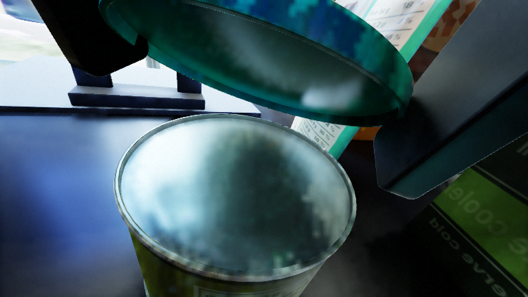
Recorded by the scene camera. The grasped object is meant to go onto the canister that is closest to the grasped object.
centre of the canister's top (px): (248, 156)
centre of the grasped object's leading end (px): (259, 90)
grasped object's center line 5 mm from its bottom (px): (263, 77)
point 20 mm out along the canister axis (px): (257, 110)
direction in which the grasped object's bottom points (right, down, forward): [-0.30, 0.95, 0.10]
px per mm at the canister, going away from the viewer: 1.4
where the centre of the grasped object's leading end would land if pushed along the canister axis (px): (248, 148)
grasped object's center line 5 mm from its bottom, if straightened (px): (262, 76)
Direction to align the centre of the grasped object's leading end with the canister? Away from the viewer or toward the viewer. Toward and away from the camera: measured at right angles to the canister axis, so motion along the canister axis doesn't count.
toward
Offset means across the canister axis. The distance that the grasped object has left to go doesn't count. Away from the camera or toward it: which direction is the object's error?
Away from the camera.
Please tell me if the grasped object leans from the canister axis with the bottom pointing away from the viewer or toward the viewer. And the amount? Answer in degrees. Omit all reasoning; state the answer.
24.9° toward
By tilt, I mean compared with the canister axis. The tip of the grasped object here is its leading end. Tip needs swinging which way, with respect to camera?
Away from the camera.
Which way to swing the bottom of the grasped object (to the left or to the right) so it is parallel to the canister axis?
right
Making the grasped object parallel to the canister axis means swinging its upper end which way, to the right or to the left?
left
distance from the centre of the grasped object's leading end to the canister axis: 6.4 mm
